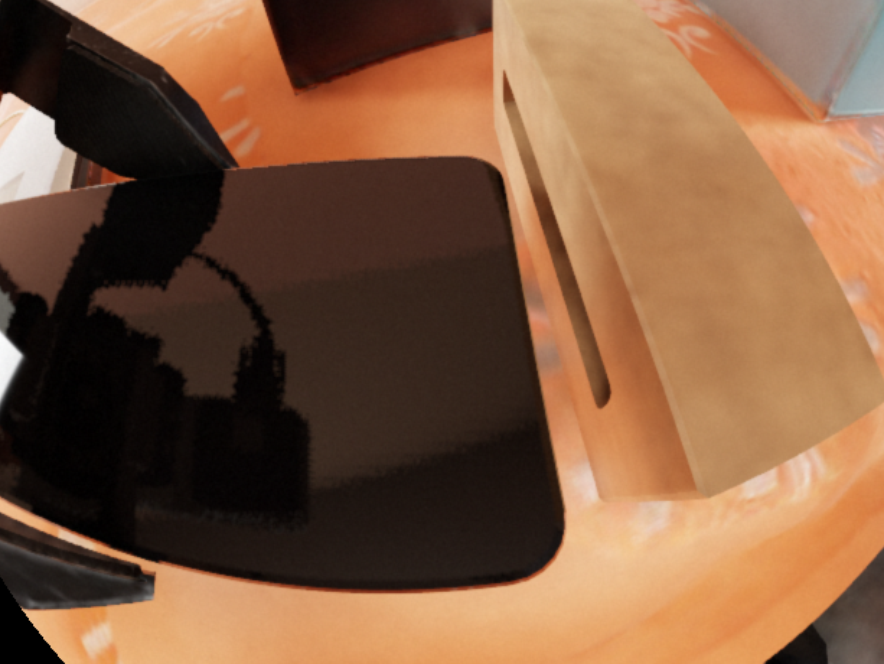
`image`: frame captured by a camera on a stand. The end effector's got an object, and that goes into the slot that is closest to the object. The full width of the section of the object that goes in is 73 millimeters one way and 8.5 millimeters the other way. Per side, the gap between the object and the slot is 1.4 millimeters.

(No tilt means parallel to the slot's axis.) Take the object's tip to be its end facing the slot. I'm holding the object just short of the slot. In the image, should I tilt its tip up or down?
Up
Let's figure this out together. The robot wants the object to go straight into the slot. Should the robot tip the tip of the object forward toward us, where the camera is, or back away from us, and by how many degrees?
Forward toward us, 2 degrees.
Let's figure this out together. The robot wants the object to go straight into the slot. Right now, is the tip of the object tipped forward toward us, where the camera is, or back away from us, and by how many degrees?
Back away from us, 2 degrees.
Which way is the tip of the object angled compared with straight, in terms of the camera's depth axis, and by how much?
Away from the camera, 2°
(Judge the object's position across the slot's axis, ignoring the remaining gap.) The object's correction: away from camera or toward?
Away from the camera.
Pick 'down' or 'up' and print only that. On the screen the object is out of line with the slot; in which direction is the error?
down
